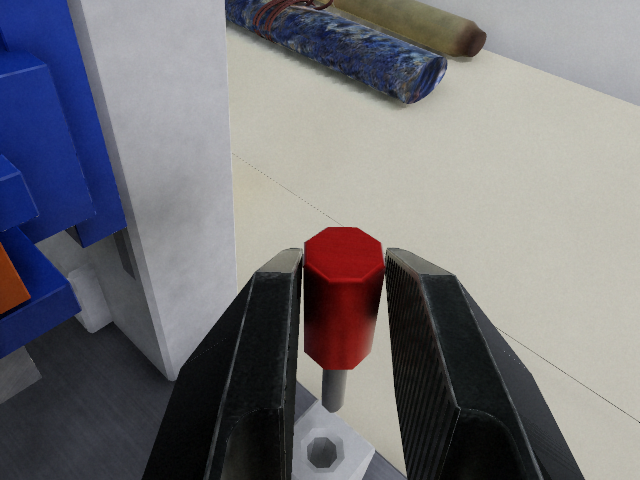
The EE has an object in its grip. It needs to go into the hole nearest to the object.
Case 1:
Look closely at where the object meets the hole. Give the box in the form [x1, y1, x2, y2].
[230, 310, 400, 480]
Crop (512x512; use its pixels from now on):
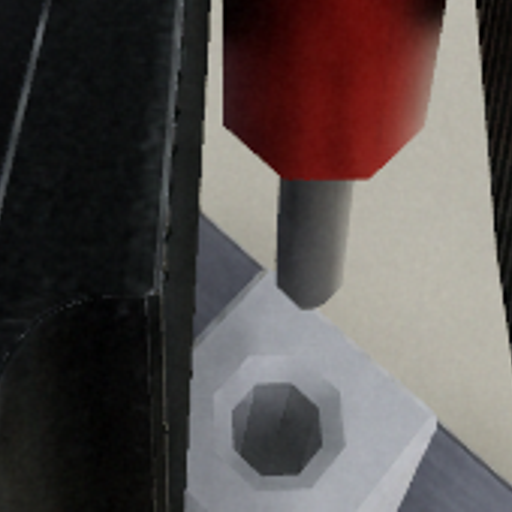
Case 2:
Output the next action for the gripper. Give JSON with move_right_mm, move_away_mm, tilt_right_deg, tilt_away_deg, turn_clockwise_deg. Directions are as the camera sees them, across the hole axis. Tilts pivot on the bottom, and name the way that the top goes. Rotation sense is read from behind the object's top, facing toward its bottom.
{"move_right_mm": 0.4, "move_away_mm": -4.4, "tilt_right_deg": 5, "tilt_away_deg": 1, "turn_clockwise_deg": 0}
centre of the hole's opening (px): (278, 420)
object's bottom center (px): (306, 298)
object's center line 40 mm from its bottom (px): (326, 44)
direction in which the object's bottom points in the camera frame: [-0.02, 0.72, 0.69]
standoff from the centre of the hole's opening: 18 mm
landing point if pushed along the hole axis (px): (286, 376)
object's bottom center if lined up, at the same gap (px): (298, 344)
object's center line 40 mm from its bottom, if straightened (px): (370, 50)
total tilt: 5°
